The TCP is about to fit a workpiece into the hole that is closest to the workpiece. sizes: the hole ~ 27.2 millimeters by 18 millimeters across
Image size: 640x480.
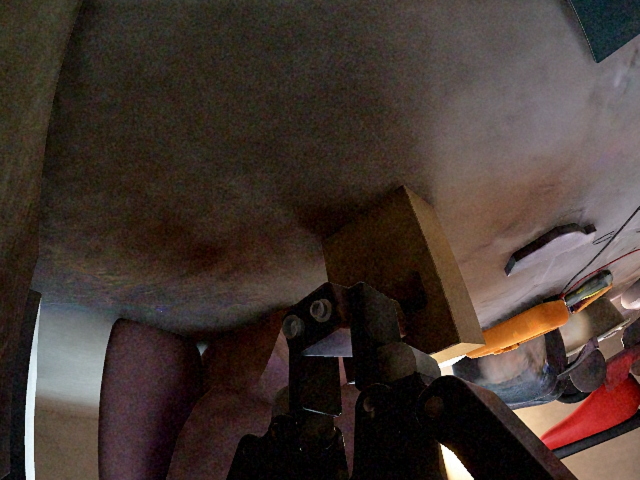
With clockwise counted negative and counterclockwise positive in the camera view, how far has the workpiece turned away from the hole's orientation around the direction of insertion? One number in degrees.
+8°
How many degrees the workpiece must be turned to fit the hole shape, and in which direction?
8° clockwise
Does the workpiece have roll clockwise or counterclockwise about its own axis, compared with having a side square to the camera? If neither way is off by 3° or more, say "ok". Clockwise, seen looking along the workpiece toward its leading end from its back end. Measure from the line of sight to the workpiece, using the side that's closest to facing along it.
Counterclockwise
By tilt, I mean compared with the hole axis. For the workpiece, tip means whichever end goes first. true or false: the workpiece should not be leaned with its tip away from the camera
true
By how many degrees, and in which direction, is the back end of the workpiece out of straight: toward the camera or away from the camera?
4°, toward the camera
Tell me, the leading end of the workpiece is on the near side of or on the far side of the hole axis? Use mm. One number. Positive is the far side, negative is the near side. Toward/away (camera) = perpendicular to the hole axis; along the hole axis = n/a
+3.5
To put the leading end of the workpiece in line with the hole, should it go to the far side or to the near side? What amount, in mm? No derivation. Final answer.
3.5 mm to the near side
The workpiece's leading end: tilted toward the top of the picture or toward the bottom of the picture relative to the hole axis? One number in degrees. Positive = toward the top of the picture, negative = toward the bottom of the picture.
+1
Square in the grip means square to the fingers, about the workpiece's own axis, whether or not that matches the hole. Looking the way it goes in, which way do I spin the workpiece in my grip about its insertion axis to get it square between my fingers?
Clockwise
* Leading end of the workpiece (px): (380, 329)
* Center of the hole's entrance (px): (397, 299)
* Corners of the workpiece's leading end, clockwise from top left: (352, 326), (397, 297), (412, 331), (364, 358)
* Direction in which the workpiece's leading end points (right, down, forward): [0.67, 0.28, 0.69]
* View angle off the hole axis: 34°
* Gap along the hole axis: 2.3 mm
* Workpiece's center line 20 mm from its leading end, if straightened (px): (351, 324)
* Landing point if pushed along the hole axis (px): (383, 329)
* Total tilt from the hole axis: 4°
